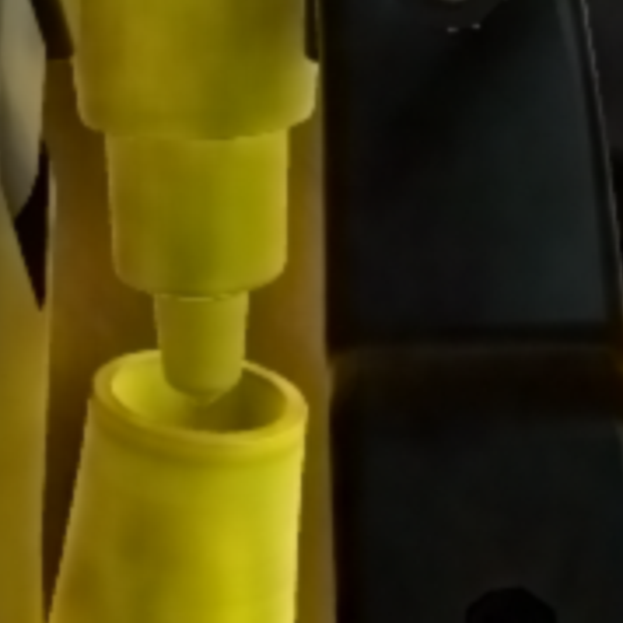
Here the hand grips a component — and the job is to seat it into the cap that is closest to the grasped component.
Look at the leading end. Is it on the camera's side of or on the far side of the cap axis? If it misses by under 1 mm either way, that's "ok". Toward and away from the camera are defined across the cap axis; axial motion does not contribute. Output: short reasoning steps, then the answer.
Leading end at (203, 408), cap at (199, 392)
Gap along the axis ≈ 2.5 mm
Pushed straight in, it lands at (198, 446)
Its miss has a component of 53.2 px towards the camera
Scale that way ≈ 6.29 px/mm
Offset = 53.2 / 6.29 = 8.5 mm
Final answer: Camera's side
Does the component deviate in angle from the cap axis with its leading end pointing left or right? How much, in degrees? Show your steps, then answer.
Leading end at (203, 408)
20 mm back along its center line: (196, 99)
If it were straight, that would be at (239, 103)
The difference has a component of 42.8 px left
At about 15.04 px/mm, that's 42.8 / 15.04 = 2.8 mm
Its tail end leans asin(2.8 / 20) = 8° that way, so its leading end points right
Final answer: 8° right
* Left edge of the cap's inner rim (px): (112, 380)
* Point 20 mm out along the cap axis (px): (233, 108)
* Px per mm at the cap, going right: 14.2
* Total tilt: 8°
